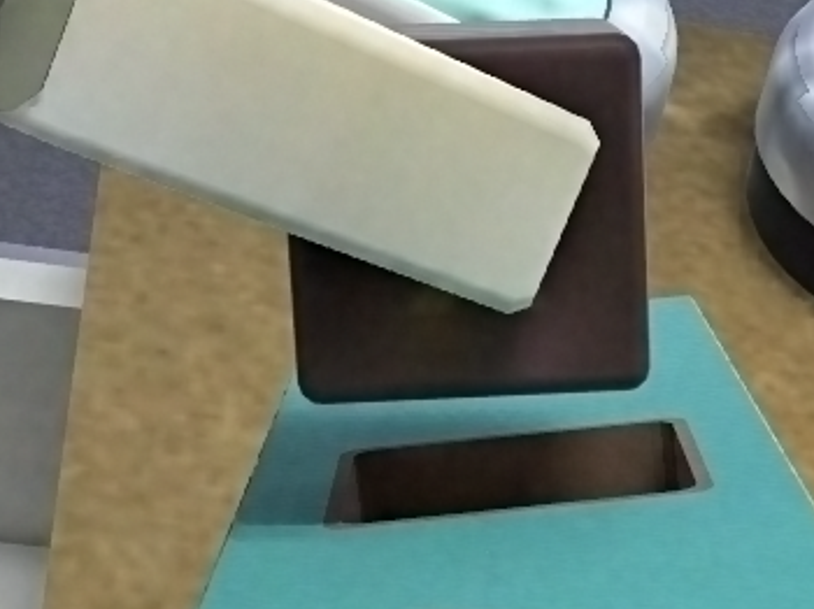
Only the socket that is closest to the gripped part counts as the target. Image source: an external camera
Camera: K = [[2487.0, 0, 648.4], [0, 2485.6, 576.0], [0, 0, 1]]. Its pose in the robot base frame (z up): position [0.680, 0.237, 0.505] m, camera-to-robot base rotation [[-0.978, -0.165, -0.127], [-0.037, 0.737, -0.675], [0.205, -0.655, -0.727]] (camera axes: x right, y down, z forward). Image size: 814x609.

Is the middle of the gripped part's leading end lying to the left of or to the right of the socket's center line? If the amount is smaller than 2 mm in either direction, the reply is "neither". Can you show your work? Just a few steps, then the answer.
Leading end at (473, 369), socket at (516, 469)
Gap along the axis ≈ 11.6 mm
Pushed straight in, it lands at (486, 487)
Its miss has a component of 31.4 px left
Scale that way ≈ 10.21 px/mm
Offset = 31.4 / 10.21 = 3.1 mm
So: left
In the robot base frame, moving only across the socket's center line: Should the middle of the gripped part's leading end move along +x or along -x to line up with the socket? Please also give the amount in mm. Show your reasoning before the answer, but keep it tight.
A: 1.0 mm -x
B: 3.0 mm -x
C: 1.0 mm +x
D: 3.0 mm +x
Move right ≈ 3.1 mm, along [-0.96, -0.15, 0.23]
Move to the far side ≈ 7.0 mm, along [0.00, -0.83, -0.55]
x: 3.1 × -0.96 + 7.0 × 0.0 = -3.0 mm
So: B
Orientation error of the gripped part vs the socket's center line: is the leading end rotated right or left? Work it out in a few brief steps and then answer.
Leading end at (473, 369)
30 mm back along its center line: (457, 49)
If it were straight, that would be at (438, 50)
The difference has a component of 19.2 px right
At about 10.85 px/mm, that's 19.2 / 10.85 = 1.8 mm
Its rear end leans asin(1.8 / 30) = 3° that way, so its leading end points left
So: left
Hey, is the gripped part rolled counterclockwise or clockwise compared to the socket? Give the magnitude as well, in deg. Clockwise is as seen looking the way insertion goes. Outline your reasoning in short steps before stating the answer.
Across its leading end, its midline runs from (307, 377) to (637, 362)
Matched to the socket, that would run from (308, 376) to (637, 362)
So it's rolled about 1° counterclockwise
So: counterclockwise, 1°
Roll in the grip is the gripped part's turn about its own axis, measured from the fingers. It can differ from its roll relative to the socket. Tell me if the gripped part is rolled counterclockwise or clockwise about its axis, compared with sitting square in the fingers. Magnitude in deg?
counterclockwise, 5°
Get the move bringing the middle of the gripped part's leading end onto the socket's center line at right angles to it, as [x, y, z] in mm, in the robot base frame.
[-3.0, -6.3, -3.2]
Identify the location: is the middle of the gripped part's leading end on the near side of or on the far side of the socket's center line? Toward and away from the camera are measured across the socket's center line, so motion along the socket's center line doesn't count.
near side
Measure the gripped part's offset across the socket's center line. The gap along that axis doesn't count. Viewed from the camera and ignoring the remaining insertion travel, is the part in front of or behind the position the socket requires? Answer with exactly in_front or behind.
in_front
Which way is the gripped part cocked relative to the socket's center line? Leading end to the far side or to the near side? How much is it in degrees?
far side, 1°
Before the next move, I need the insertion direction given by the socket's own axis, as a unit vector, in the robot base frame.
[-0.28, 0.53, -0.80]
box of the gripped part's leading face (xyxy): [299, 334, 651, 410]
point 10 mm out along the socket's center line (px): (505, 370)
